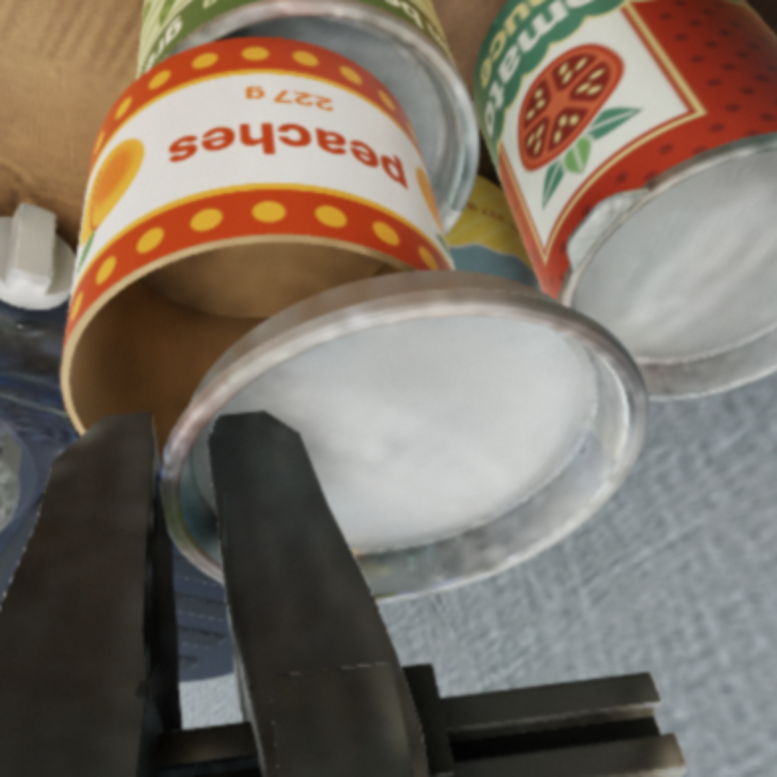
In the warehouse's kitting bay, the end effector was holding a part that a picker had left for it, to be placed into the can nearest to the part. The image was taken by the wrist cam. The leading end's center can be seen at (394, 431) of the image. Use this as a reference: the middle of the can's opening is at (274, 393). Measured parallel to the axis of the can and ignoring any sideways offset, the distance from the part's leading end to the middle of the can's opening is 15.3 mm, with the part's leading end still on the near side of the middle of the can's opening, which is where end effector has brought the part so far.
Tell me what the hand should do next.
Swing the part's back end 4° left, pivoting on its leading end. Shift the part 17.1 mm left and 6.2 mm to the far side. Then slide it straight in.
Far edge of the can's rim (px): (296, 502)
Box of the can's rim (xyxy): [69, 239, 468, 503]
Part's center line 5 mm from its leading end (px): (401, 459)
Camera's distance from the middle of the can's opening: 13.9 cm
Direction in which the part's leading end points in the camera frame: [-0.16, -0.74, 0.66]
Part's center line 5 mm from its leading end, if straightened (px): (399, 460)
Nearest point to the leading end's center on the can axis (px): (280, 472)
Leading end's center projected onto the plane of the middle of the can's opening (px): (379, 353)
